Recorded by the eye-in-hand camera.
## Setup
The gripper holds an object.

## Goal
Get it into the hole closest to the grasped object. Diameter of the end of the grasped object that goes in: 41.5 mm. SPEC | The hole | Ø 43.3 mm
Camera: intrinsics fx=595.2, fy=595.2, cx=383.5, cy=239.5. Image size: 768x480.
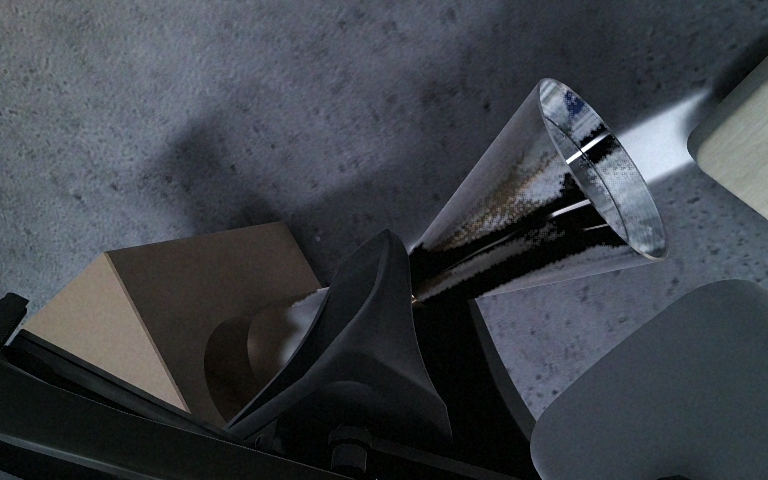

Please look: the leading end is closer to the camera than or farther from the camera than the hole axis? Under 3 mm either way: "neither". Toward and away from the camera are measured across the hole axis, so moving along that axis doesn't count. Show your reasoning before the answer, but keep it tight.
Leading end at (302, 356), hole at (263, 379)
Gap along the axis ≈ 5.2 mm
Pushed straight in, it lands at (291, 362)
Its miss has a component of 32.6 px farther from the camera
Scale that way ≈ 2.12 px/mm
Offset = 32.6 / 2.12 = 15.4 mm
So: farther
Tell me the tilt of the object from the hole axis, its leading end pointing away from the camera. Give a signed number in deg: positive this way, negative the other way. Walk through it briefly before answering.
If it were straight, the object would be seen about 52° from end-on
It's seen about 43° from end-on
Its rear end leans 52 - 43 = 9° closer to the camera, so its leading end points farther from the camera
So: 9
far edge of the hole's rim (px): (301, 355)
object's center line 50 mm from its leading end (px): (407, 290)
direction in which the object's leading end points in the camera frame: [-0.66, 0.48, 0.57]
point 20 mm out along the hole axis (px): (308, 351)
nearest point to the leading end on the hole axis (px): (274, 372)
